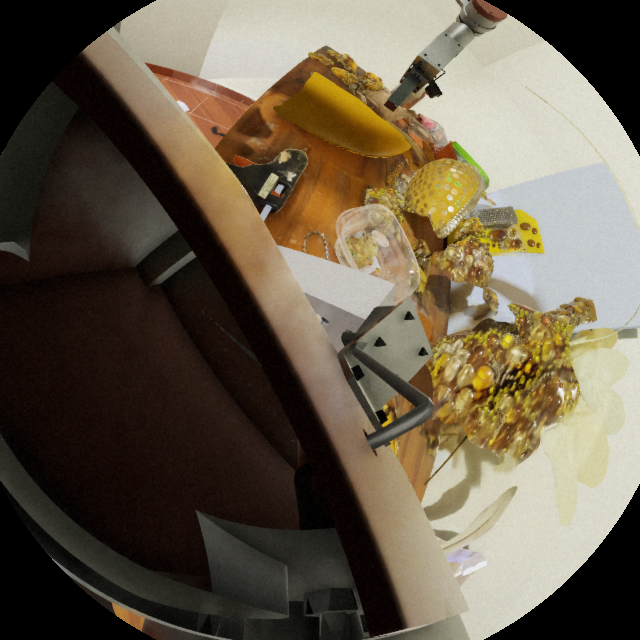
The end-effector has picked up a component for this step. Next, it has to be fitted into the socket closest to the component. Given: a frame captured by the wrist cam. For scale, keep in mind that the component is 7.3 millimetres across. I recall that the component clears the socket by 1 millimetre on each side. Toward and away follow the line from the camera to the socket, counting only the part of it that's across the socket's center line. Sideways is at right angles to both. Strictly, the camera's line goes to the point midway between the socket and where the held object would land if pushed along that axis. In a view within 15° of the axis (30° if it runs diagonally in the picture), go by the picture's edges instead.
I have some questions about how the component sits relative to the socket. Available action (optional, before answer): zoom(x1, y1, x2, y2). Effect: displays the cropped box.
zoom(260, 270, 360, 370)
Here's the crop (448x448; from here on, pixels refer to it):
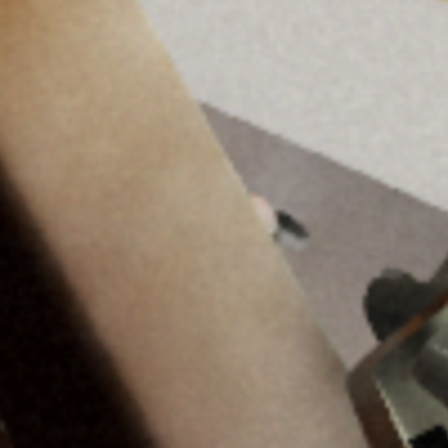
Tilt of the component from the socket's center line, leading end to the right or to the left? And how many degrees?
Hard to tell from this view: somewhere between 10° left and 17° right. I'd look again from closer, or from another side.
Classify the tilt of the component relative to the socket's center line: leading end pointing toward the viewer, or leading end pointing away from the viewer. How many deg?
Hard to tell from this view: somewhere between 11° toward and 16° away. I'd look again from closer, or from another side.
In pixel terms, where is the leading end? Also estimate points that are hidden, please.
[263, 211]
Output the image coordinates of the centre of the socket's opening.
[289, 231]
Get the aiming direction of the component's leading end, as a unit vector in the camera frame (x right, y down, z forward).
[0.71, -0.53, 0.46]
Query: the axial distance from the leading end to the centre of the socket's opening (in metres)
0.0013
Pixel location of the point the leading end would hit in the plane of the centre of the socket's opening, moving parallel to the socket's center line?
[268, 206]
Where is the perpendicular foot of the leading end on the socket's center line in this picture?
[285, 236]
